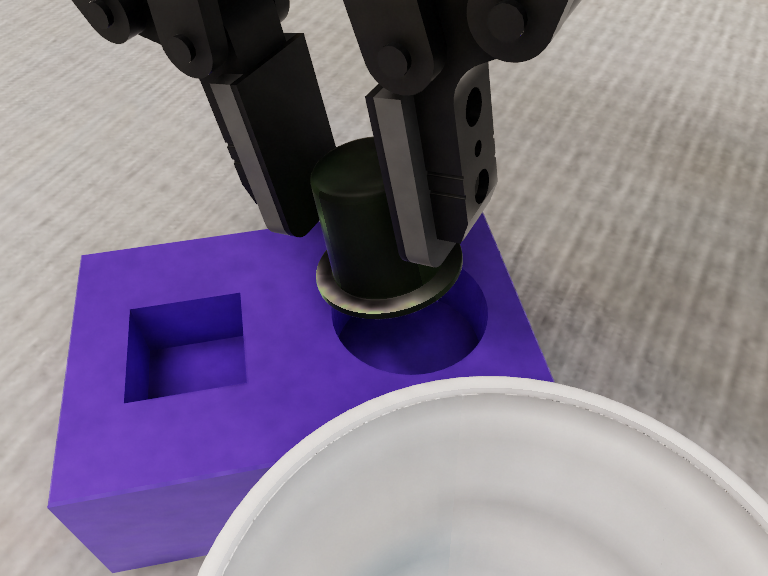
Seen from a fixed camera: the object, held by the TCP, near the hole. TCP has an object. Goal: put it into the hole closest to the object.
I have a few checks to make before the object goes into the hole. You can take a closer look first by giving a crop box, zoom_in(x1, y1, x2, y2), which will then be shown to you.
zoom_in(220, 110, 580, 470)
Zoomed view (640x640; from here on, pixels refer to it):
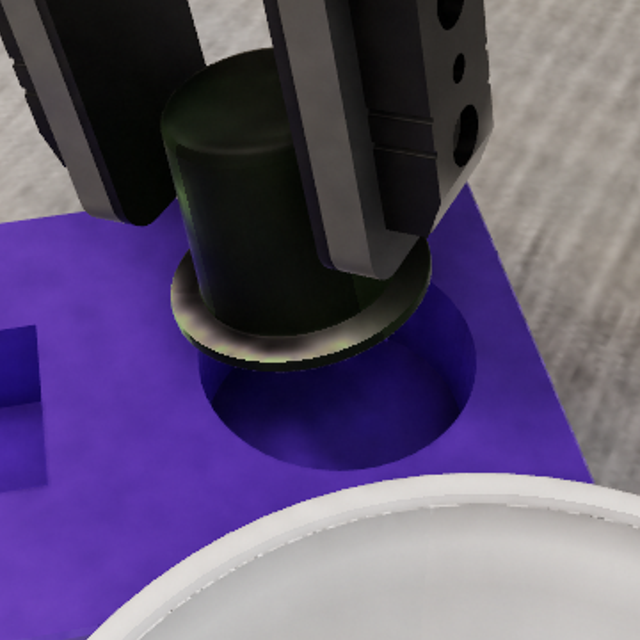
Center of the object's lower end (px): [301, 280]
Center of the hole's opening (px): [336, 353]
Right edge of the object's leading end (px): [432, 263]
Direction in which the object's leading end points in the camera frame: [0.18, 0.73, 0.66]
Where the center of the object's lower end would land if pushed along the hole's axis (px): [301, 320]
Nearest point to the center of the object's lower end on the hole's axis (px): [338, 313]
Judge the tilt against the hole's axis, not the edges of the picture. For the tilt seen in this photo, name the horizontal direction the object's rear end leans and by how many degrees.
Left, 10°
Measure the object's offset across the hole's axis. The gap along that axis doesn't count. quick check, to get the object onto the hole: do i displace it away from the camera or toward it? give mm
toward the camera, 5.6 mm
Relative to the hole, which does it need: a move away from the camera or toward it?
toward
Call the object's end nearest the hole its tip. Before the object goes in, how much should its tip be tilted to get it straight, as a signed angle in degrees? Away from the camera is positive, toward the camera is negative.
+8°
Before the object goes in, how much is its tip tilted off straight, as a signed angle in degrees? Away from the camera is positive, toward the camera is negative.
-8°
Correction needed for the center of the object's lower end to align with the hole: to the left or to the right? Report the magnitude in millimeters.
4.8 mm right
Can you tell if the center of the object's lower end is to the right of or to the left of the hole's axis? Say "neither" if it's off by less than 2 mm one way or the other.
Left
